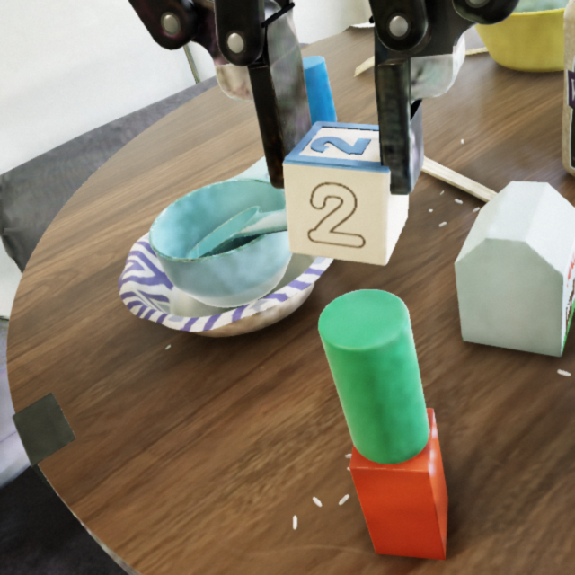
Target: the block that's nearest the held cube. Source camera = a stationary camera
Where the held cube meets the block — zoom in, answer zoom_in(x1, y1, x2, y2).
zoom_in(160, 30, 500, 370)
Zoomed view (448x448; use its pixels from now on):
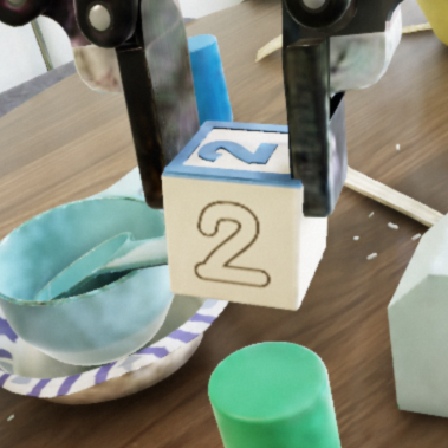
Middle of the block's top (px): (266, 377)
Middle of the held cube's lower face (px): (250, 270)
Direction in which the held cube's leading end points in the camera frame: [0.07, 0.82, 0.57]
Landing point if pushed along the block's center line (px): (264, 332)
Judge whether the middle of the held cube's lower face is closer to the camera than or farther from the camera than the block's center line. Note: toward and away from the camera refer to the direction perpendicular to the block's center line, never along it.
Farther
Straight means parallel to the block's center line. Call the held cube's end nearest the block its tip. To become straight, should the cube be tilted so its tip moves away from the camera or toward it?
It should be tilted so its tip moves away from the camera.
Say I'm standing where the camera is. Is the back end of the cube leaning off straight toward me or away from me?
Away
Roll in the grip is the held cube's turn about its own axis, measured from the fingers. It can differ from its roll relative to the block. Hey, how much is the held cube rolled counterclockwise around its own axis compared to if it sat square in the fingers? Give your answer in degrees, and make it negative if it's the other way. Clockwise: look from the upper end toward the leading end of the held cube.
2
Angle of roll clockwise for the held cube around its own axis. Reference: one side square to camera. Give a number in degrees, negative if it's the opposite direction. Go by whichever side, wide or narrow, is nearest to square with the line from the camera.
16
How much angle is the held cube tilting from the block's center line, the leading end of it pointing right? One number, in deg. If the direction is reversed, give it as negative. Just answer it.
-10
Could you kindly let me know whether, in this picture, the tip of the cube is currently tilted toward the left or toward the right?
The tip is tilted toward the left.
